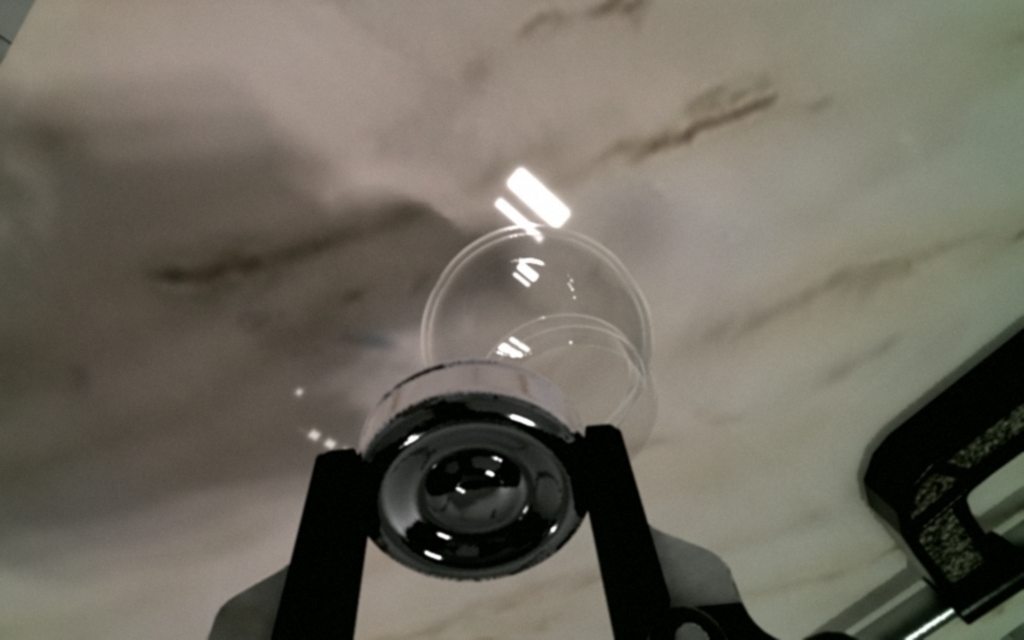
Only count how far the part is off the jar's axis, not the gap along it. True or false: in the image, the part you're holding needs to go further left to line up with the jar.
False
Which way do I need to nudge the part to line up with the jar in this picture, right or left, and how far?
Right, 25.4 mm
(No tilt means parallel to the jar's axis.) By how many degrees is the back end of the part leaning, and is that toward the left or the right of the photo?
4.5°, toward the left.
